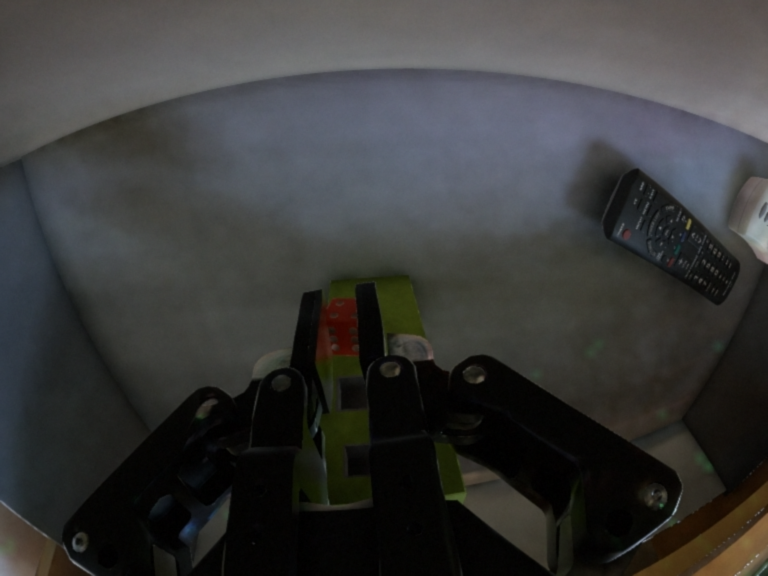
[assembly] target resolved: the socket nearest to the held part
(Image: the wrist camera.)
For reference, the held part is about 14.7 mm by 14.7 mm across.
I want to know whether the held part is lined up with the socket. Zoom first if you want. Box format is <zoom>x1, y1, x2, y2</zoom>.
<zoom>270, 280, 440, 450</zoom>
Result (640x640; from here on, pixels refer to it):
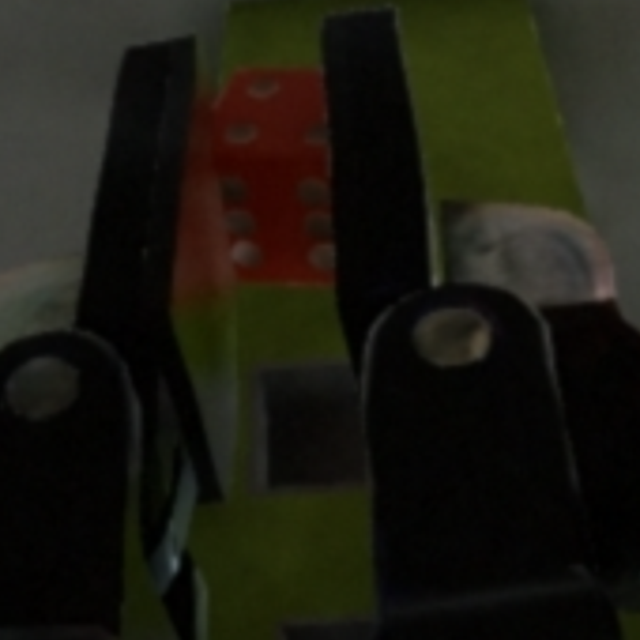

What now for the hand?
Swing the held part's rear end 4° right and 2° closer to the camera, pivoting on its leading end. Twist it 14° counterclockwise, as seen from its rear end. Then guide it straight in.

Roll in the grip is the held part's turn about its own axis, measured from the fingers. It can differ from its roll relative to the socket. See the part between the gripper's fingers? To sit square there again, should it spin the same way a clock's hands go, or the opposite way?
It should spin the opposite way to a clock's hands, by 15°.

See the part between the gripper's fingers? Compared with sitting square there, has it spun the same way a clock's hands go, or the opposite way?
It has spun the same way as a clock's hands, by 15°.

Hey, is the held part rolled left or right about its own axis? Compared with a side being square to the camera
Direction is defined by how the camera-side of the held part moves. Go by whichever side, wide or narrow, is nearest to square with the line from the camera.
left
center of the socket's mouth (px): [337, 421]
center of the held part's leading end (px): [311, 237]
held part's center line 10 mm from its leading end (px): [295, 152]
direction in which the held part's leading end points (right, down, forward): [0.10, 0.86, 0.50]
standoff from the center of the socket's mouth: 26.8 mm
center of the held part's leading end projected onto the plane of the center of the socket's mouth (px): [334, 424]
